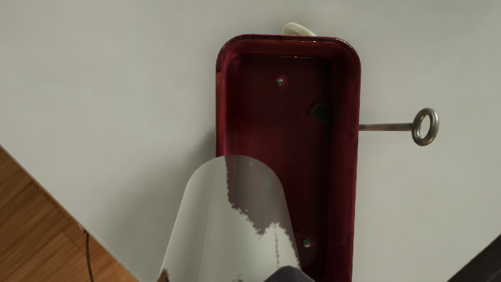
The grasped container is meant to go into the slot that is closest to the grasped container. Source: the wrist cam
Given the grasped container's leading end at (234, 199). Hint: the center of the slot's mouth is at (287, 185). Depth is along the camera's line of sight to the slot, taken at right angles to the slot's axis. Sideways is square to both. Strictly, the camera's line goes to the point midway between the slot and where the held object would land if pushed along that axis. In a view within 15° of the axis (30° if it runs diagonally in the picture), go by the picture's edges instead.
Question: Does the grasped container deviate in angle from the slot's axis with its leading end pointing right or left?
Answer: Right
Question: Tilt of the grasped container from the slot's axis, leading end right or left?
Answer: Right
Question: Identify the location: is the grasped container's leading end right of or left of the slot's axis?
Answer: Left
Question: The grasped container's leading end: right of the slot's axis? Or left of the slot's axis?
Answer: Left
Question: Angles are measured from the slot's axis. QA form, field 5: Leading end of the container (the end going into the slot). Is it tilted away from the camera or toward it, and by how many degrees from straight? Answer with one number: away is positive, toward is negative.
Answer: -11°
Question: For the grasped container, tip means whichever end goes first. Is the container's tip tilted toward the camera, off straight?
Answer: Yes.
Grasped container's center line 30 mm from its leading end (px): (232, 265)
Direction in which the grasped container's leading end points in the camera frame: [-0.02, -0.34, 0.94]
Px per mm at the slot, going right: 2.9
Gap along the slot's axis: 9.3 mm
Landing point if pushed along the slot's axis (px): (233, 192)
